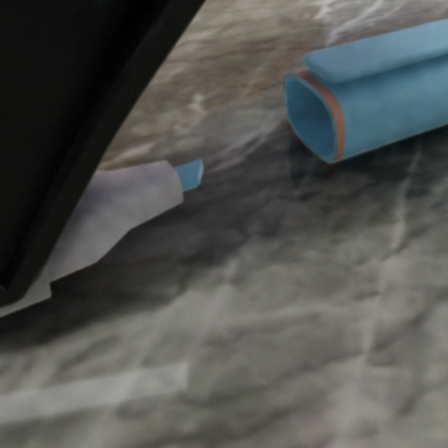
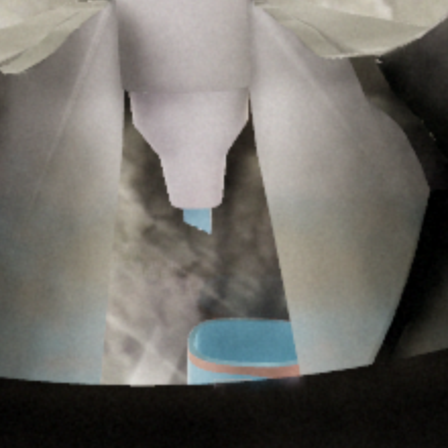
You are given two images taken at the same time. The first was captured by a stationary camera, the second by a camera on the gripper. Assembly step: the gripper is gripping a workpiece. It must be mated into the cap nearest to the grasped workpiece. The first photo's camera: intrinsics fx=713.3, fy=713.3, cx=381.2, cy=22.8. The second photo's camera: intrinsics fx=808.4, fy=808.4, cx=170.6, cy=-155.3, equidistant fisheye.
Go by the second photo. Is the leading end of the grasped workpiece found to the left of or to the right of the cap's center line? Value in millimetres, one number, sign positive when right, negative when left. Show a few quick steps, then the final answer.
Leading end at (203, 231), cap at (252, 341)
Gap along the axis ≈ 24.1 mm
Pushed straight in, it lands at (202, 342)
Its miss has a component of 50.4 px left
Scale that way ≈ 5.58 px/mm
Offset = 50.4 / 5.58 = 9.0 mm
Final answer: -9.0

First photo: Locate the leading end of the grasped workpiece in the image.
(205, 167)

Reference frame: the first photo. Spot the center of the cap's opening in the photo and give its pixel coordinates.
(308, 116)

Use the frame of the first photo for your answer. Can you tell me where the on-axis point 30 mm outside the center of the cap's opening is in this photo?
(157, 161)

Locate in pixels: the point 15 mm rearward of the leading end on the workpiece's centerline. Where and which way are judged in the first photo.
(116, 197)

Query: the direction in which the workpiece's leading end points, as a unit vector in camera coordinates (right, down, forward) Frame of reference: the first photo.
[0.81, -0.21, 0.54]

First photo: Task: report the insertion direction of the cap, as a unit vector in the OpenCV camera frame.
[0.85, -0.20, 0.49]

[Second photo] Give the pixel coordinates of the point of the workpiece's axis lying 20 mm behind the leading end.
(196, 124)

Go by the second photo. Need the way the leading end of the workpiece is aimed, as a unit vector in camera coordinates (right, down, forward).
[0.07, 1.00, 0.02]

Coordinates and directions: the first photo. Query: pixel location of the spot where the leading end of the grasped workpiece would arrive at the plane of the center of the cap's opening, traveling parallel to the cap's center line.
(329, 129)

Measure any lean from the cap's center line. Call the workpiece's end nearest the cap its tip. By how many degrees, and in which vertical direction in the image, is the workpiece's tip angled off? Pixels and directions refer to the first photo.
2° up
